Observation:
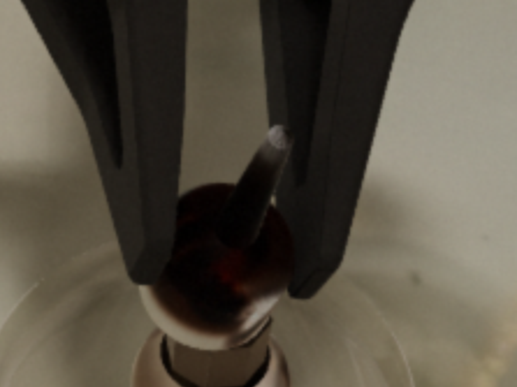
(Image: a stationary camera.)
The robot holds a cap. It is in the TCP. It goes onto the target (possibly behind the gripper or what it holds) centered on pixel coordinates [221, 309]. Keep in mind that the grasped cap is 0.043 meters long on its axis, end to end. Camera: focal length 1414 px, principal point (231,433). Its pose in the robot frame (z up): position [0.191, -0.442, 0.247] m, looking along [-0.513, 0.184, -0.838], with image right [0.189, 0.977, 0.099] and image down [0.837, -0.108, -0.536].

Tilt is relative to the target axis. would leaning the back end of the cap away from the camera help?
yes

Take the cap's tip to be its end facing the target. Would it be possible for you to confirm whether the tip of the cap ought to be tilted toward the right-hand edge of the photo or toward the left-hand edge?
It ought to be tilted toward the right-hand edge.

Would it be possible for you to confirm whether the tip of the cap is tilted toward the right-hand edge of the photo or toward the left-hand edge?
It is tilted toward the left-hand edge.

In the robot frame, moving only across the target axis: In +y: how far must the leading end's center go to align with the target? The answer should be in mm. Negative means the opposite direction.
2.8

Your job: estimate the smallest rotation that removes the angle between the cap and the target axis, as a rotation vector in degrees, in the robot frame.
[6, -13, 0]

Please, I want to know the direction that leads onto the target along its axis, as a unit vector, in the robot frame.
[0.00, 0.00, -1.00]

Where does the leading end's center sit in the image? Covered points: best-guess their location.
(204,290)

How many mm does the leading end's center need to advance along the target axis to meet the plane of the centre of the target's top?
4.4 mm

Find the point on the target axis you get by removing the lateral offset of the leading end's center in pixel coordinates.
(223,292)

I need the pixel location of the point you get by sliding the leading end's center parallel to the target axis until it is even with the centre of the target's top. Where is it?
(202,308)
